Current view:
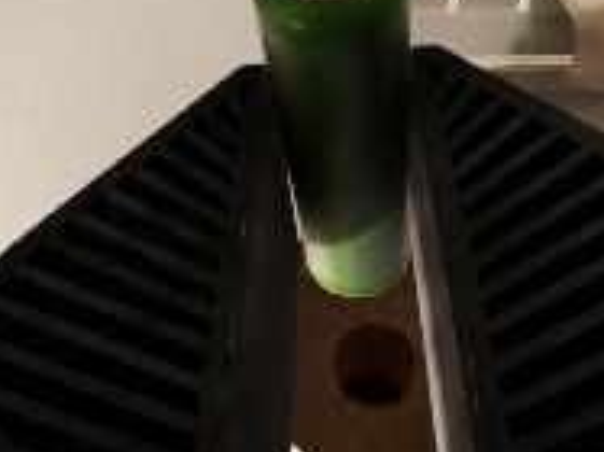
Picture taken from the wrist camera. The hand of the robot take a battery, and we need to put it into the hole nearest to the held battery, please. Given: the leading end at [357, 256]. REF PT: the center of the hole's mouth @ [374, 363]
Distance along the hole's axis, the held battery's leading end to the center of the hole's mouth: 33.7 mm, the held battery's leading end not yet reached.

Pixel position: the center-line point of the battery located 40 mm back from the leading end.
[336, 40]
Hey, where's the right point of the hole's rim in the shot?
[417, 367]
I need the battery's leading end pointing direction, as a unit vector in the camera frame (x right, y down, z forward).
[0.12, 0.51, 0.85]
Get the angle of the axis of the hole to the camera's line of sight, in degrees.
18 degrees
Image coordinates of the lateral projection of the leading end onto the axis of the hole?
[383, 287]
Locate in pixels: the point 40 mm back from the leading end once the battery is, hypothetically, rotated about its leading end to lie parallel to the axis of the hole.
[365, 66]
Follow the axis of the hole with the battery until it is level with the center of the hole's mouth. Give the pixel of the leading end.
[354, 337]
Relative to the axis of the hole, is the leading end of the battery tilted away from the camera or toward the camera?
Toward
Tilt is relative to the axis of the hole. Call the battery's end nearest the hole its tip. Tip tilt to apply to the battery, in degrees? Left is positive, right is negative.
+4°
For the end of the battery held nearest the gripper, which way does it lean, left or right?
left
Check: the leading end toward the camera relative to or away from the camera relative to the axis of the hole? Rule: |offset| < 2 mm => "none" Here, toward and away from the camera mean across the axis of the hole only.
Away
